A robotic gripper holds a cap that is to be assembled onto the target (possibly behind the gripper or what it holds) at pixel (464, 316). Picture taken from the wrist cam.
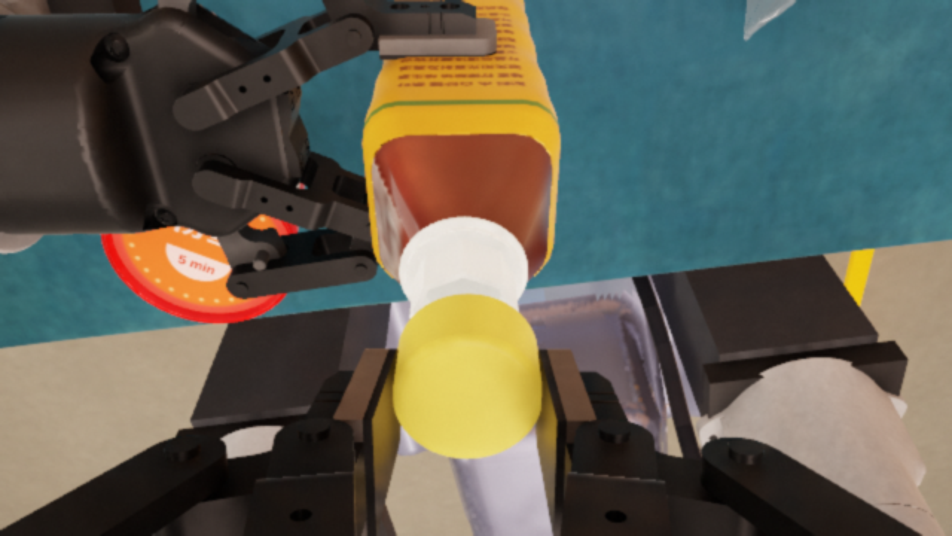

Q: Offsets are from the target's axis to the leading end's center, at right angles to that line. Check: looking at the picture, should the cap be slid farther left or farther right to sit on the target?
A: Farther left

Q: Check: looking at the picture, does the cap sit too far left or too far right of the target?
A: Too far right

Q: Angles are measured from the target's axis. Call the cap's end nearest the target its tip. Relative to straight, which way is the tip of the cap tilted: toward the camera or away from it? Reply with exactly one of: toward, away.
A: away

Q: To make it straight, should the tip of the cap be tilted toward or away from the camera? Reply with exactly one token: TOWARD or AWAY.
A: TOWARD
